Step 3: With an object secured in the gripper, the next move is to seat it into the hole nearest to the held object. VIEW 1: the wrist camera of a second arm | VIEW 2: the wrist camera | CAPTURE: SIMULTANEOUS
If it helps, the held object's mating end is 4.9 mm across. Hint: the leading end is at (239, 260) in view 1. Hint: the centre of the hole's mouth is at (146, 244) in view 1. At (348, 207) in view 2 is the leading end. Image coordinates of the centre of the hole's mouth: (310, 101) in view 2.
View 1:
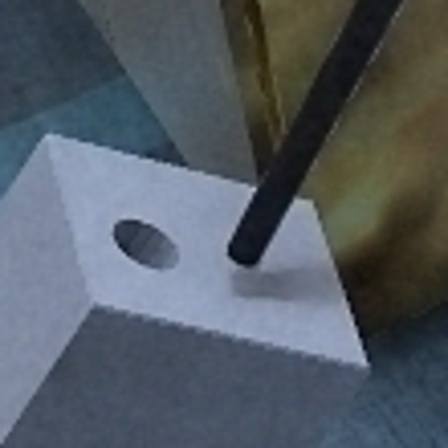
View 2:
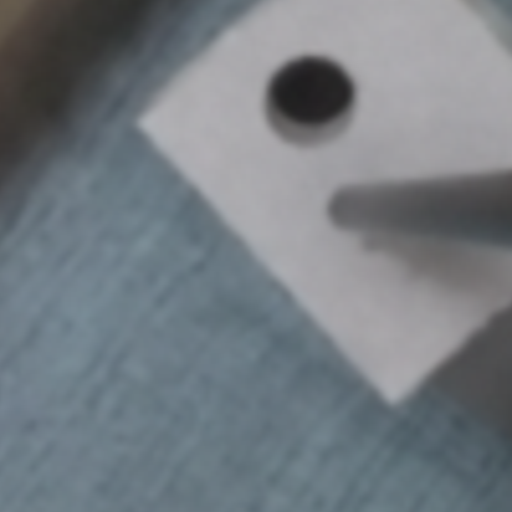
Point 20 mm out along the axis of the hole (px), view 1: (224, 127)
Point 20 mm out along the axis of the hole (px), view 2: (307, 122)
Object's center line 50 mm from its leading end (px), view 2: (450, 208)
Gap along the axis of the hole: 3.8 mm
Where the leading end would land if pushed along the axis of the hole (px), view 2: (348, 202)
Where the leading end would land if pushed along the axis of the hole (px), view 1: (224, 282)
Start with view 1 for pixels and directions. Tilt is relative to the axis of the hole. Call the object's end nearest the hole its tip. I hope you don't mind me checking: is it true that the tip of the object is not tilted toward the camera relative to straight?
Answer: No
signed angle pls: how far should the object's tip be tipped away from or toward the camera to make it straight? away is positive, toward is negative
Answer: +11°
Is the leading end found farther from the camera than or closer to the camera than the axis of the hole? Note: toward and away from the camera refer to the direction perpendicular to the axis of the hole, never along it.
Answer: Farther
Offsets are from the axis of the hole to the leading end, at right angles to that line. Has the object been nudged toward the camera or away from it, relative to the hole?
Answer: Away from it
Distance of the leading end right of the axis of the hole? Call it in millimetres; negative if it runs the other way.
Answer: 10.7
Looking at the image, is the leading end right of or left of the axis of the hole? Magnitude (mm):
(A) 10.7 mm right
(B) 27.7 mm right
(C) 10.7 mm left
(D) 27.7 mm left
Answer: A
